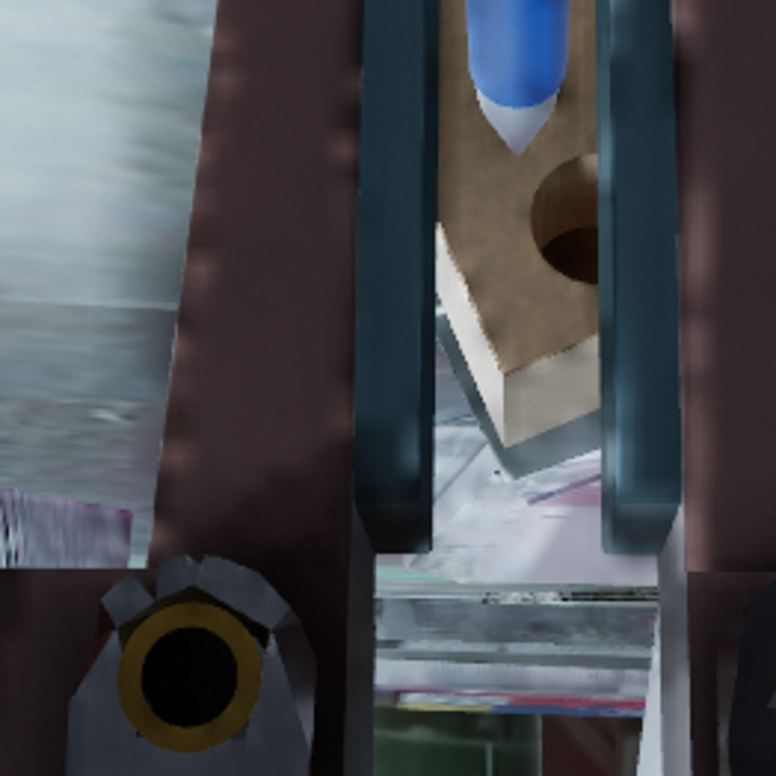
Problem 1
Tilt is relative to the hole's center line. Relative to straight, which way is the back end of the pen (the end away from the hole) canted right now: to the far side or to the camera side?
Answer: Far side

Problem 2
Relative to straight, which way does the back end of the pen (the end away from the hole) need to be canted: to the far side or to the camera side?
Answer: Camera side

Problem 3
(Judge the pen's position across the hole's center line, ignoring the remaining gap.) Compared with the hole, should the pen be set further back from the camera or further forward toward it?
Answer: Further forward

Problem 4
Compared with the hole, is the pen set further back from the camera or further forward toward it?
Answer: Further back

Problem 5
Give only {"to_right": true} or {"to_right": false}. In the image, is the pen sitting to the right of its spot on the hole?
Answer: {"to_right": false}
